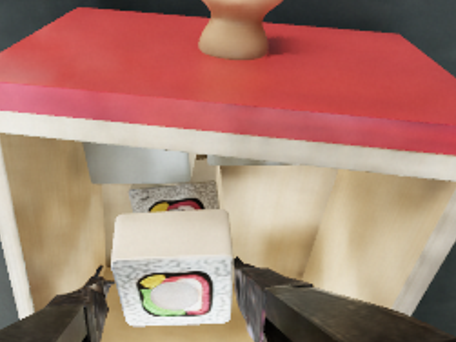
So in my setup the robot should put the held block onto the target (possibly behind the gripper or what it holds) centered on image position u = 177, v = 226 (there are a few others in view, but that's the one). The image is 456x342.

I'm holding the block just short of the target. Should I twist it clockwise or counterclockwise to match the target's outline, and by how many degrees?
Counterclockwise, 8 degrees.
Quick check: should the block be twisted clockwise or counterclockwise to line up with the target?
counterclockwise
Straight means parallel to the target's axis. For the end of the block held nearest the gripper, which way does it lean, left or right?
right
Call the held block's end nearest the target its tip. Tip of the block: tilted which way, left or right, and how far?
9° to the left
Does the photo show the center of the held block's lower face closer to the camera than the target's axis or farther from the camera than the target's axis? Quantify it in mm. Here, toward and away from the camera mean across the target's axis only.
Closer, 9.8 mm
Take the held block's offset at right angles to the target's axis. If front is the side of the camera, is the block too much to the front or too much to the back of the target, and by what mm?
Too much to the front, 9.8 mm.
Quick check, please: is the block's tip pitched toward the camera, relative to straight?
Yes
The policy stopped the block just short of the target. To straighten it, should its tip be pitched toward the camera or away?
Its tip should be pitched away from the camera.
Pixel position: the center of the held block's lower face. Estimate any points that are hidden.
[175, 246]
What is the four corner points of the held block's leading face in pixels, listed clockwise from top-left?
[114, 211], [229, 205], [226, 275], [131, 279]
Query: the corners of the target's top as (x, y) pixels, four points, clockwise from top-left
[125, 192], [215, 181], [226, 256], [145, 263]
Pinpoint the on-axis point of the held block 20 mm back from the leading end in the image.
[175, 291]
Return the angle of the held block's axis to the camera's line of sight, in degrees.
49 degrees
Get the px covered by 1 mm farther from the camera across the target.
2.0
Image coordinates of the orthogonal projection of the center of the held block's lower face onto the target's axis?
[169, 266]
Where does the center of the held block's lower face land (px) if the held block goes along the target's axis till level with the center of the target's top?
[182, 206]
